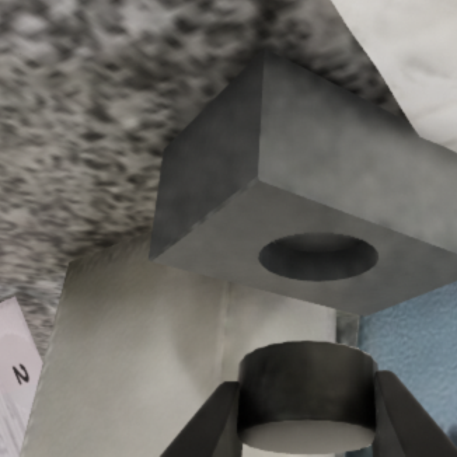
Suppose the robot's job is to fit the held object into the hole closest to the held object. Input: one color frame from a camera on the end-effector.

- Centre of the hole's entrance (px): (318, 259)
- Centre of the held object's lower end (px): (308, 365)
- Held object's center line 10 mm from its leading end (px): (307, 420)
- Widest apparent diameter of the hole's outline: 120 px
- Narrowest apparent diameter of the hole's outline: 49 px
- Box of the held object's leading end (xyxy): [238, 338, 378, 387]
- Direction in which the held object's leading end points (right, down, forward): [0.00, -0.83, 0.56]
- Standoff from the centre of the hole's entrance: 28.5 mm
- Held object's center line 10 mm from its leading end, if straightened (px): (308, 422)
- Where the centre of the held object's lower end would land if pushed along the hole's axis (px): (309, 226)

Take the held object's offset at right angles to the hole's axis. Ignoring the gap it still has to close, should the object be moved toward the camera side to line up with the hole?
No

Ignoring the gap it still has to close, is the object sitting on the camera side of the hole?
Yes

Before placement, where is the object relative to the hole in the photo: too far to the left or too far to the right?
It's too far to the left.

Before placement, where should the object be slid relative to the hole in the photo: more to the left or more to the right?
It should be slid more to the right.

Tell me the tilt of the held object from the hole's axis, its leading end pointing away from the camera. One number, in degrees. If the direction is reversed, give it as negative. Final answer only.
5
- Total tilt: 6°
